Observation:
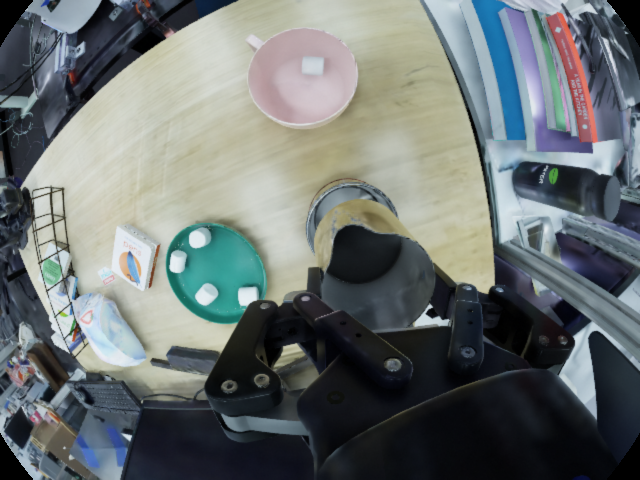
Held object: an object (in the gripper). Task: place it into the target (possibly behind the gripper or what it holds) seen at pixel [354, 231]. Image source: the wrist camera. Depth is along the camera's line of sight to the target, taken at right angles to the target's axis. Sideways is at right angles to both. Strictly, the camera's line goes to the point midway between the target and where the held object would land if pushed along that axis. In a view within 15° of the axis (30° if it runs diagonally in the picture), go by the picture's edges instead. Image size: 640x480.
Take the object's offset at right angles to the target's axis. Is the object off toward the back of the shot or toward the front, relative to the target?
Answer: Toward the front

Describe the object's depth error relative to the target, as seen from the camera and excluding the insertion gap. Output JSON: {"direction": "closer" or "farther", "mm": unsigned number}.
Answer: {"direction": "closer", "mm": 12.2}
